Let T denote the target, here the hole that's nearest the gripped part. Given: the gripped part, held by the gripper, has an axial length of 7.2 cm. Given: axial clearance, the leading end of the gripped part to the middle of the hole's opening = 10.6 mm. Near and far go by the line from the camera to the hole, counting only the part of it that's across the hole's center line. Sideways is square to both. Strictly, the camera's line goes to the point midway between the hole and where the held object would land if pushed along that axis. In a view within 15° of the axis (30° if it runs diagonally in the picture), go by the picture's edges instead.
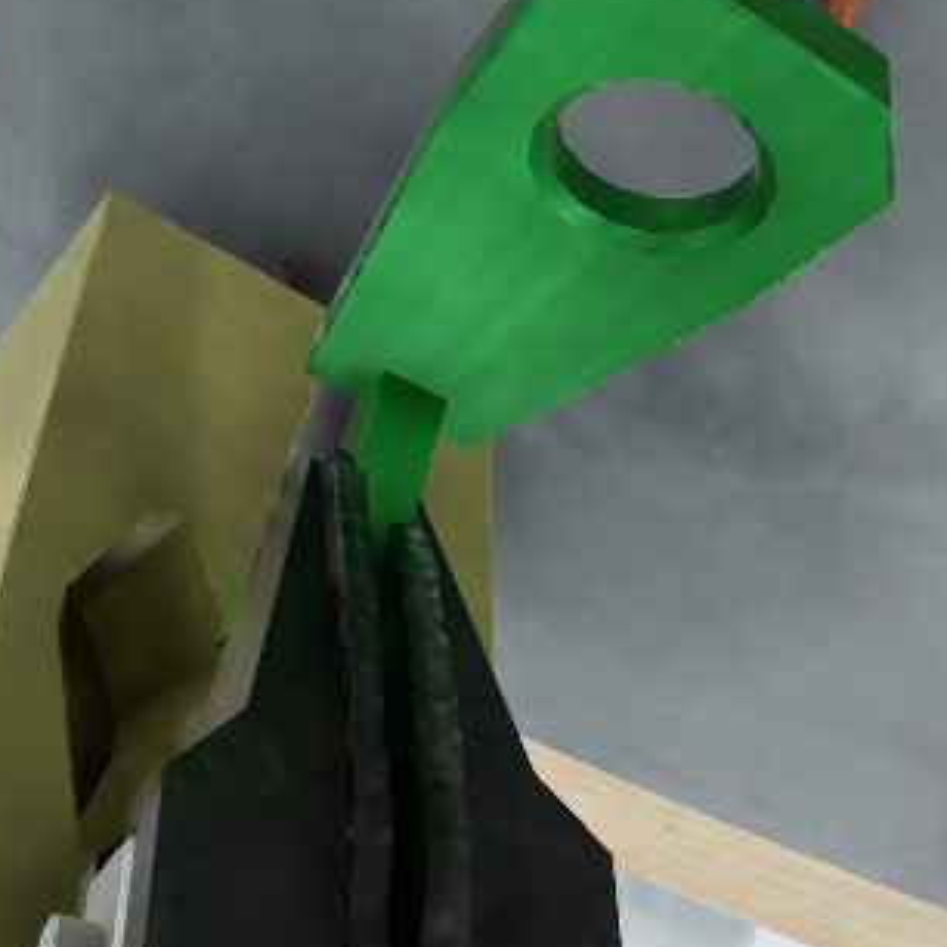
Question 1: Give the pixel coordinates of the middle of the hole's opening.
(143, 673)

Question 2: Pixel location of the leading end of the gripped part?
(302, 493)

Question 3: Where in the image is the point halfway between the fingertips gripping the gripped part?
(346, 465)

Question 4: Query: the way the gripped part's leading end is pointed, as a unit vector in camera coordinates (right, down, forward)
[-0.34, 0.38, 0.86]

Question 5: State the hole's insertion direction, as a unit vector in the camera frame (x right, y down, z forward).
[-0.57, 0.51, 0.64]

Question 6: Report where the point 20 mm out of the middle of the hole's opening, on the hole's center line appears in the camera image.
(259, 595)

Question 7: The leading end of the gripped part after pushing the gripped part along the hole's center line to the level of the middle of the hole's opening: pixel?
(245, 537)

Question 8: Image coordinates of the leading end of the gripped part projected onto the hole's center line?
(200, 635)

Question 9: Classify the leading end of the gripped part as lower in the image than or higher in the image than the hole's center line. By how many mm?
5.1 mm higher

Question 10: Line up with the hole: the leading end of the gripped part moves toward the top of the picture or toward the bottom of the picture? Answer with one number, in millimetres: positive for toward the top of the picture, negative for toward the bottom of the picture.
-5.1

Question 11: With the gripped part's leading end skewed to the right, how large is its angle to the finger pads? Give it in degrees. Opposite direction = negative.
1

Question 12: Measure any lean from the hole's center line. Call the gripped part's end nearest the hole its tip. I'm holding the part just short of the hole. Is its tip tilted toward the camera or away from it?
Away from the camera.

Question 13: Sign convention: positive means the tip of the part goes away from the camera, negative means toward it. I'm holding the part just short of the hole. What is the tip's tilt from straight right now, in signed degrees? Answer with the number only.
19

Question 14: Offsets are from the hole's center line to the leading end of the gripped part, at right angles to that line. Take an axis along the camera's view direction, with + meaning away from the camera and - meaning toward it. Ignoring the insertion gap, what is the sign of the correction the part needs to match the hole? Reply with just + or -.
-

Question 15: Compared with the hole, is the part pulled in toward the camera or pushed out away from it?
Pushed out
